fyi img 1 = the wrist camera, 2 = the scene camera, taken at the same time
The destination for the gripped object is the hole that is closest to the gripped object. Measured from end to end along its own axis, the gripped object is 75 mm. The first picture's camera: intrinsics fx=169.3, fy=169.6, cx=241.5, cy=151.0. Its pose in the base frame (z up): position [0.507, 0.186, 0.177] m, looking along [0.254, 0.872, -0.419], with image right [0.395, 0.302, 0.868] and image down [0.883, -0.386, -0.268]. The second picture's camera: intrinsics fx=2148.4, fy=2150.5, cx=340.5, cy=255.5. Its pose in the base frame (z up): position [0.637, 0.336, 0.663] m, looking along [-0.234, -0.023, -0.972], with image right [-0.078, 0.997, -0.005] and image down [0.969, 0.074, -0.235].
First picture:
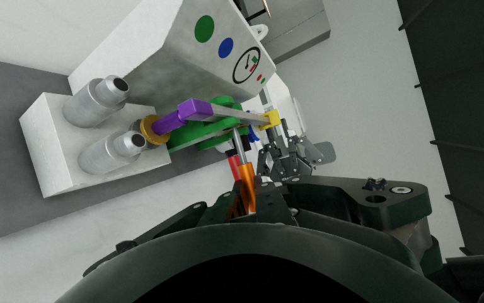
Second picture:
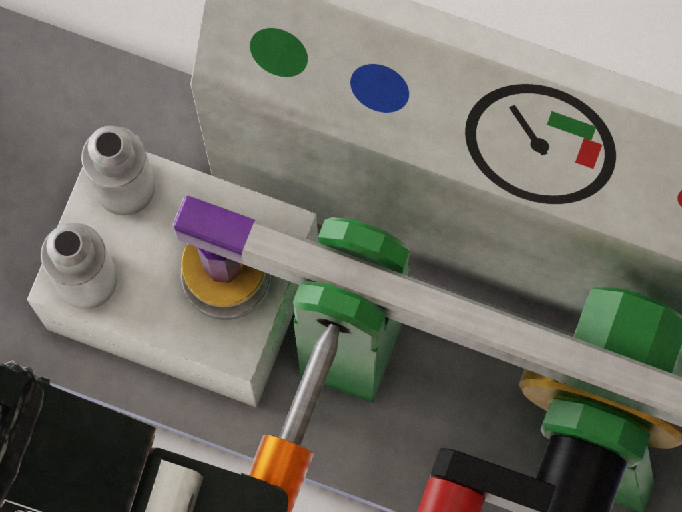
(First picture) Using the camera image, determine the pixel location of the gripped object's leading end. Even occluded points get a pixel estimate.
(234,127)

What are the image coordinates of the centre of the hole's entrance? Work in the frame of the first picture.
(227,128)

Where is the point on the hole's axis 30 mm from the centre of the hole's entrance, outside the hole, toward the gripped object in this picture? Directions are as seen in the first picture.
(237,160)

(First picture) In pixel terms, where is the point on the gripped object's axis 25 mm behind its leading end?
(241,155)

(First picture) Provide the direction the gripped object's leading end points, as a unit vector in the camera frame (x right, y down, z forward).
[-0.27, -0.96, -0.01]

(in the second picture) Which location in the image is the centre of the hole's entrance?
(334,325)

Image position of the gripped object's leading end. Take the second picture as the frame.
(334,326)

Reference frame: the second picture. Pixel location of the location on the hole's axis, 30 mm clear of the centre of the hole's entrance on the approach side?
(293,431)

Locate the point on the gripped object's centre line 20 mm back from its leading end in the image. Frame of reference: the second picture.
(307,397)

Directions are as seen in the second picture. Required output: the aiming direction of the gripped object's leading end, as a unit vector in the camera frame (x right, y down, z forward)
[0.36, -0.91, 0.20]

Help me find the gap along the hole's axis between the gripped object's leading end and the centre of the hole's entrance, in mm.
1.2

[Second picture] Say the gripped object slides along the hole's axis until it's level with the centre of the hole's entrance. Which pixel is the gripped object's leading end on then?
(336,321)

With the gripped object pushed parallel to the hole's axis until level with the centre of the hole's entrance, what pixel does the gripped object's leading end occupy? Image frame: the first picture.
(233,126)

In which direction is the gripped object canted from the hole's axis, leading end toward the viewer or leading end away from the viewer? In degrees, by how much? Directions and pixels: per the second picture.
1° toward

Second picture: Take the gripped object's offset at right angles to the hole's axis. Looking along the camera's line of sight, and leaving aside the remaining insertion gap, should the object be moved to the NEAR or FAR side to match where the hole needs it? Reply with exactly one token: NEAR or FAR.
FAR

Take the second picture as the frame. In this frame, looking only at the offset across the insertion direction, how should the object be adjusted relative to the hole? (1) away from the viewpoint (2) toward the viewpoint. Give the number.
1

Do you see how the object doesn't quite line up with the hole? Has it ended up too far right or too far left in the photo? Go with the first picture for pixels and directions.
It's ended up too far right.

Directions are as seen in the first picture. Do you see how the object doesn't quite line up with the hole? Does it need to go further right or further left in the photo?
It needs to go further left.
